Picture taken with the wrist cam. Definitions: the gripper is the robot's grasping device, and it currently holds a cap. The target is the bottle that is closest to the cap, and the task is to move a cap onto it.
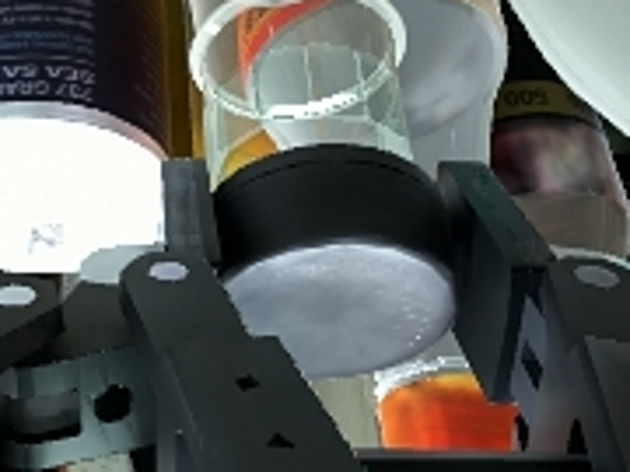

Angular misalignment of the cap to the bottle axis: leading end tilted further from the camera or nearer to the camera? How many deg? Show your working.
If it were straight, the cap would be seen about 58° from end-on
It's seen about 51° from end-on
Its tail end leans 58 - 51 = 7° nearer to the camera, so its leading end points further from the camera
Answer: Further, 7°
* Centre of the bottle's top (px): (310, 175)
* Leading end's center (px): (319, 225)
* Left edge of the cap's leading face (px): (197, 240)
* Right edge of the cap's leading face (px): (445, 210)
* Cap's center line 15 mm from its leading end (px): (329, 300)
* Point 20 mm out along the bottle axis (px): (323, 280)
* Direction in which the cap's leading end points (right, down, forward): [0.03, -0.73, 0.68]
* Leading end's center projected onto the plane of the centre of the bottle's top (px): (312, 175)
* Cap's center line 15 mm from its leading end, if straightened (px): (330, 307)
